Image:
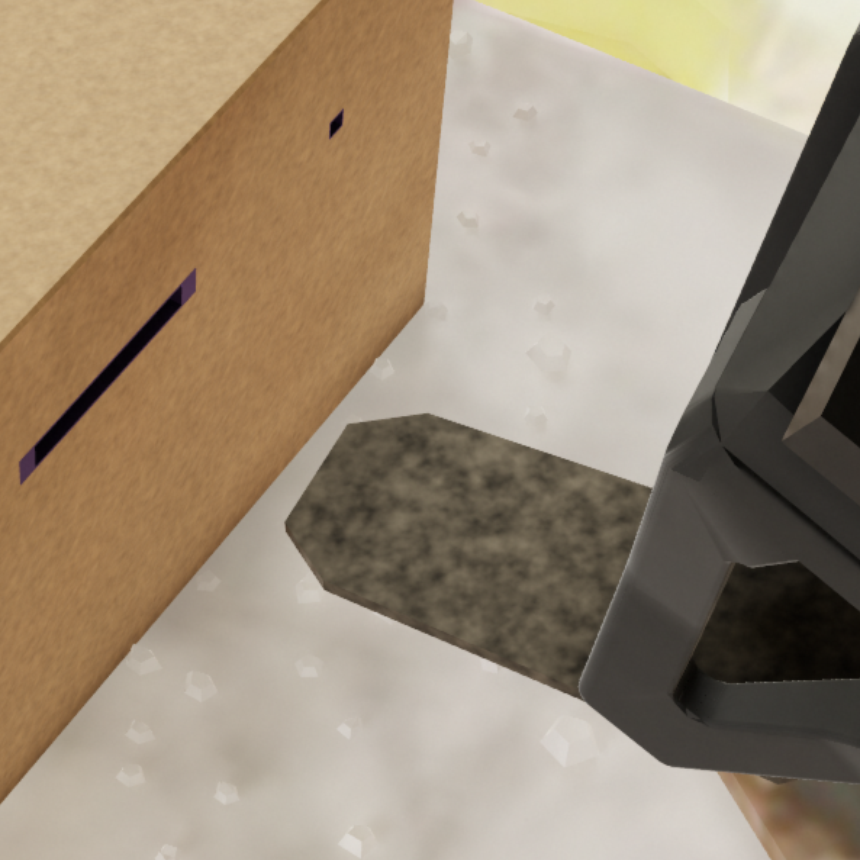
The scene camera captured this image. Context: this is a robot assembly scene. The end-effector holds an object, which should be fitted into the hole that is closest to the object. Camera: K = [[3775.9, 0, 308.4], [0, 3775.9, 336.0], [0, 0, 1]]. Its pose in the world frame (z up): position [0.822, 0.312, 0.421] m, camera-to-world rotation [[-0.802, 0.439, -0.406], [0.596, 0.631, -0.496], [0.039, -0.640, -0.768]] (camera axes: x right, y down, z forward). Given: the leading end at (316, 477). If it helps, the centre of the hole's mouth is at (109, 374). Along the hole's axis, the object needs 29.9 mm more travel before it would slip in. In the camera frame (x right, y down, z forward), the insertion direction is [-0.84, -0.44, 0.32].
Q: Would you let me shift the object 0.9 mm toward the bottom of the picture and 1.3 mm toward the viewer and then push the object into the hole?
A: No. That move goes the wrong way. Swing the object's back end 7° toward the bottom of the picture, pivoting on its leading end. Roll it 4° clockwise, as seen from its back end. Shift the object 0.9 mm toward the bottom of the picture and 1.3 mm away from the viewer. Then push it straight in.

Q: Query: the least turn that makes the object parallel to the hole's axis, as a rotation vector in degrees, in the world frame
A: [-5, -2, -5]

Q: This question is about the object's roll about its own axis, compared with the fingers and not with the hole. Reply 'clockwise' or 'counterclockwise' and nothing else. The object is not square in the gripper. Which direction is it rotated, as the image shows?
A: counterclockwise

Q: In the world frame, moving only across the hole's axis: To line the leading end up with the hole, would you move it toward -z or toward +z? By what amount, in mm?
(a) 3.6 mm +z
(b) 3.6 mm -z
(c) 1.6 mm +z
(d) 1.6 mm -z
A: d

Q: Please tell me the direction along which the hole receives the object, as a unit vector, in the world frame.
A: [0.35, -0.94, 0.00]

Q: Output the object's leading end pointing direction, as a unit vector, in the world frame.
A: [0.42, -0.90, -0.10]
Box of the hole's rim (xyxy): [34, 284, 182, 466]
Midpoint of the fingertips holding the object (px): (669, 608)
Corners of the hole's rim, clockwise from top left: (182, 284), (181, 305), (35, 466), (34, 446)
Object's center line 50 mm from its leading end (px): (703, 624)
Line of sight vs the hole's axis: 69°
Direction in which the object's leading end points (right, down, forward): [-0.88, -0.32, 0.35]
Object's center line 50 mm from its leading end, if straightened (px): (683, 675)
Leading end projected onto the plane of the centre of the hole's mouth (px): (110, 365)
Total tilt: 7°
